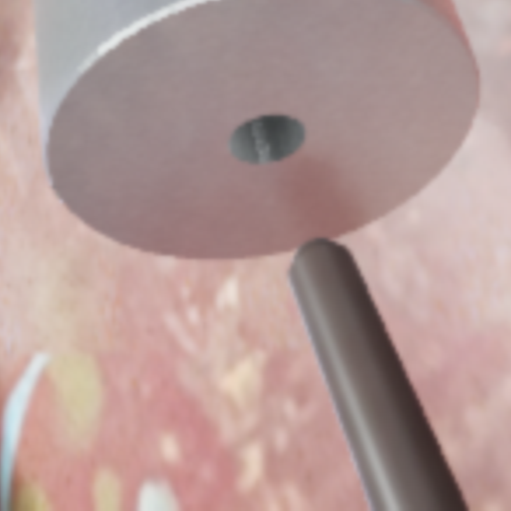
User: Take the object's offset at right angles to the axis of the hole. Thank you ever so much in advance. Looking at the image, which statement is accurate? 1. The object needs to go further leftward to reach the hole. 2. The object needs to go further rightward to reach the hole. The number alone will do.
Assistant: 1
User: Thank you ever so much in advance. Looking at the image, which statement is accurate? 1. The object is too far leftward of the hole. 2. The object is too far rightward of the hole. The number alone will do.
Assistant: 2
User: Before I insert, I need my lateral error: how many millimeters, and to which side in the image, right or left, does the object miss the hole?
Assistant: 2.2 mm, right
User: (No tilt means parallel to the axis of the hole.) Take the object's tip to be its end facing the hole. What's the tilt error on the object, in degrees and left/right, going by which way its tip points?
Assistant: 8° left
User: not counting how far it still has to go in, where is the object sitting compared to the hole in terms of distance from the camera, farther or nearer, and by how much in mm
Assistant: nearer, 4.7 mm
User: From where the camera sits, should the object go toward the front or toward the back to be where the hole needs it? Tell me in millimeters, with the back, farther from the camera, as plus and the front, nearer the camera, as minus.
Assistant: +4.7 mm
